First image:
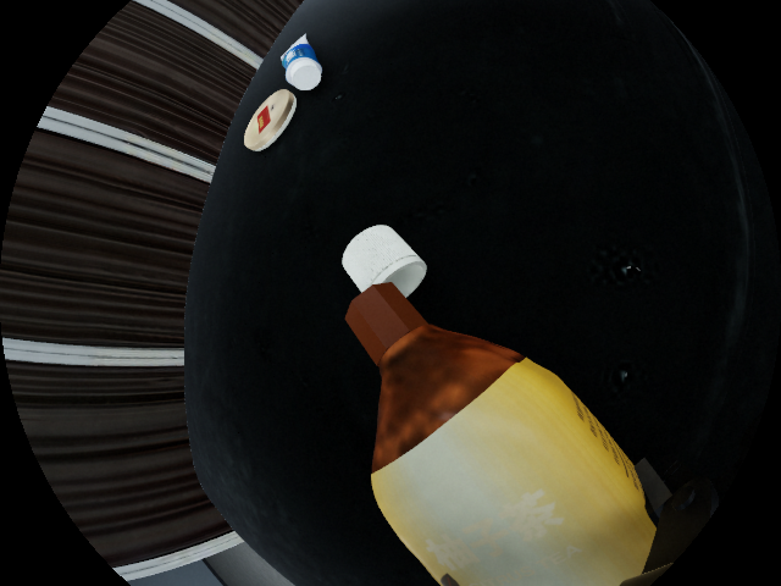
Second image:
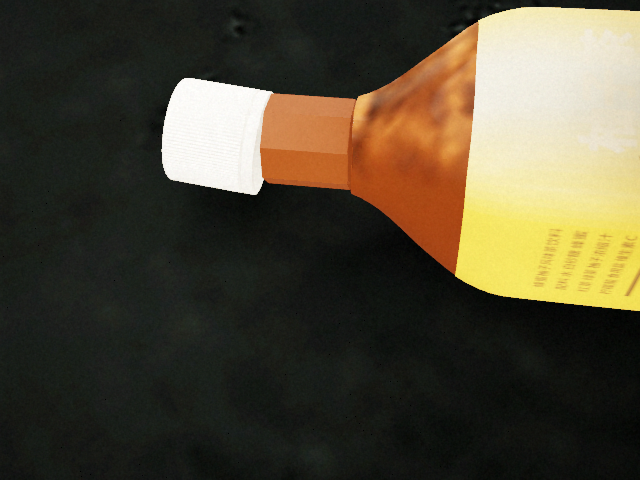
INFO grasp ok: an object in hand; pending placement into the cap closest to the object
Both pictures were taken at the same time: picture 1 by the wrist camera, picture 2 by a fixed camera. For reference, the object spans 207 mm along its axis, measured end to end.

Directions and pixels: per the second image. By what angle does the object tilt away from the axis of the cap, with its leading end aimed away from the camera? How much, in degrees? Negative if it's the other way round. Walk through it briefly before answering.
If it were straight, the object would be seen about 81° from end-on
It's seen about 78° from end-on
Its back end leans 81 - 78 = 3° towards the camera, so its leading end points away from the camera
So: 3
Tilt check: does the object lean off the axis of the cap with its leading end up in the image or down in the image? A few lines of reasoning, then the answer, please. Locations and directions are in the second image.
Leading end at [269, 138]
50 mm back along its center line: [464, 153]
If it were straight, that would be at [461, 172]
The difference has a component of 19.0 px up in the image
At about 3.99 px/mm, that's 19.0 / 3.99 = 4.8 mm
Its back end leans asin(4.8 / 50) = 6° that way, so its leading end points down in the image
So: down
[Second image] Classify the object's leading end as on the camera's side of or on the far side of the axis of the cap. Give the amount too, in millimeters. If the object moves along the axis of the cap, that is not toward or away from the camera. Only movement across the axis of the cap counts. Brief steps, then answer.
The second image: leading end at [269, 138], cap at [264, 143]
The first image: leading end at [372, 305], cap at [400, 286]
Let g be the gap along the axis, d the offset away from the second image's camera, and s the offset downward in the second image
s ≈ -1.6 mm
In the second image it looks 1.3 mm out along the axis: 0.99 g + 0.16 d = 1.3
In the first image it looks -12.4 mm across the axis (right is positive): 0.75 d - 0.66 s = -12.4
Solving: g = 4.2 mm, d = -17.9 mm
So: camera's side, 17.9 mm
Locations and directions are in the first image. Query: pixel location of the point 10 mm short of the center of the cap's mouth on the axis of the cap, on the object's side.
[414, 303]
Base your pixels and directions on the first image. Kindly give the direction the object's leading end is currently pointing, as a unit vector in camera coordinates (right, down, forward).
[-0.56, -0.66, 0.50]
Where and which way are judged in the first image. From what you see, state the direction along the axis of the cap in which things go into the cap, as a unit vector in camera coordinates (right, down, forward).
[-0.57, -0.71, 0.41]
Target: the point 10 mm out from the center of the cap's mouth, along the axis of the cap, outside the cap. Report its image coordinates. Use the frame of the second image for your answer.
[299, 150]
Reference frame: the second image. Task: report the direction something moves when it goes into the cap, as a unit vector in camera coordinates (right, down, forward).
[-0.98, -0.18, 0.08]
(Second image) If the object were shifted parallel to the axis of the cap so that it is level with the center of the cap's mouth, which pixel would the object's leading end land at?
[253, 136]
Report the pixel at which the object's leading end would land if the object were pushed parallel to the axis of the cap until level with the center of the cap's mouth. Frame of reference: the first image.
[366, 296]
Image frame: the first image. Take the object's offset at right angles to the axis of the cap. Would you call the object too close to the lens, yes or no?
Yes
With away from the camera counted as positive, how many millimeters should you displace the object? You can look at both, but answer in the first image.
12.3 mm
